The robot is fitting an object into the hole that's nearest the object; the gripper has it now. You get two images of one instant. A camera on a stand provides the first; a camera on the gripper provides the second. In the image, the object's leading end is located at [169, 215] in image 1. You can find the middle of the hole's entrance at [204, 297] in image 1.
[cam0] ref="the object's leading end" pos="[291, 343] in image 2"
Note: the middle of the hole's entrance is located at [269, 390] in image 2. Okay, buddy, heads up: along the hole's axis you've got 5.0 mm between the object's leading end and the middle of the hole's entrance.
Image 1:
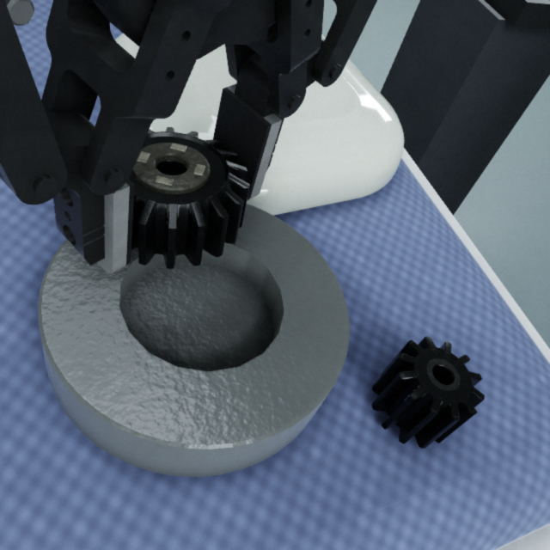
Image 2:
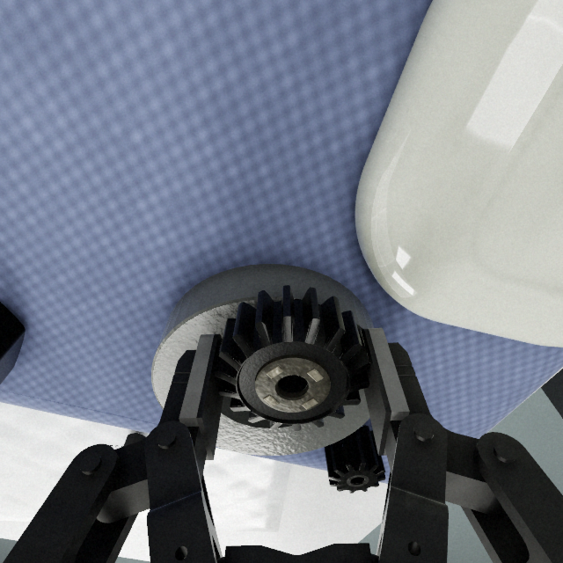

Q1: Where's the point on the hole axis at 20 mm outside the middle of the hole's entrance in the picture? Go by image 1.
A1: [213, 259]
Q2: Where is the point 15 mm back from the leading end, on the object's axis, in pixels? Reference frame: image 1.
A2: [170, 182]
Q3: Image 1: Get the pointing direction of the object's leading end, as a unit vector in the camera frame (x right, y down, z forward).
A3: [-0.18, 0.65, 0.73]
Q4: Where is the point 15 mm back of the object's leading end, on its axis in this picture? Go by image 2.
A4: [292, 371]
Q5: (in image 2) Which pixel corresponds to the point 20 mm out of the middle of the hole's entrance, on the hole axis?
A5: [268, 431]
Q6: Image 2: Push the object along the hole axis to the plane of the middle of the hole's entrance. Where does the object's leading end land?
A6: [291, 334]
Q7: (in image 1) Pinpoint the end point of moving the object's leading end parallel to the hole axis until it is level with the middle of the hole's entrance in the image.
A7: [168, 224]
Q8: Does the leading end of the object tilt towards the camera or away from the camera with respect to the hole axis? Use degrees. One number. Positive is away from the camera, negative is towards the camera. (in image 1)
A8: -2
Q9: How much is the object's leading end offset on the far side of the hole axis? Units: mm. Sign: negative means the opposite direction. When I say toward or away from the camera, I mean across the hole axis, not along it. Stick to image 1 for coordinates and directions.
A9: +30
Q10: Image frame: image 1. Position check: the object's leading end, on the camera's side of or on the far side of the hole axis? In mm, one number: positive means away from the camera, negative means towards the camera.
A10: +30
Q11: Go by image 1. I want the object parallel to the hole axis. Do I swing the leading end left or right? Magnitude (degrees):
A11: 3 deg left
